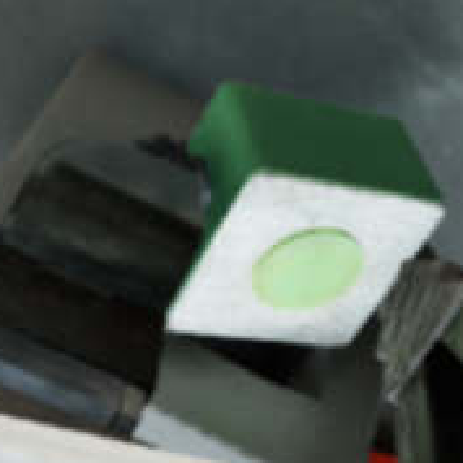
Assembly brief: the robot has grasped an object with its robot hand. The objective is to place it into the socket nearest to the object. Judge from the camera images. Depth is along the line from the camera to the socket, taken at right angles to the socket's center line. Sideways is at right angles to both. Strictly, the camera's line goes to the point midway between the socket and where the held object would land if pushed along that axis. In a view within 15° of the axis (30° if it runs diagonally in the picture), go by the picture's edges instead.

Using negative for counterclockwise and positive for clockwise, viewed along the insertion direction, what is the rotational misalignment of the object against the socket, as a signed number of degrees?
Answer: -29.8°
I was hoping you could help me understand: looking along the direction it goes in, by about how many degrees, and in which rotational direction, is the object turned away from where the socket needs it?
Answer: 29.8° counterclockwise
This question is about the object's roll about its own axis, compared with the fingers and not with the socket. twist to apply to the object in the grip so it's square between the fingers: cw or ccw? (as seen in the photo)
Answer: cw
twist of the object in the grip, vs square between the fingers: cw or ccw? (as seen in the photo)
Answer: ccw
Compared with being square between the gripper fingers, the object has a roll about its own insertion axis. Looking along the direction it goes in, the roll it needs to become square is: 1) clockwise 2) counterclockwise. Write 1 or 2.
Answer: 1
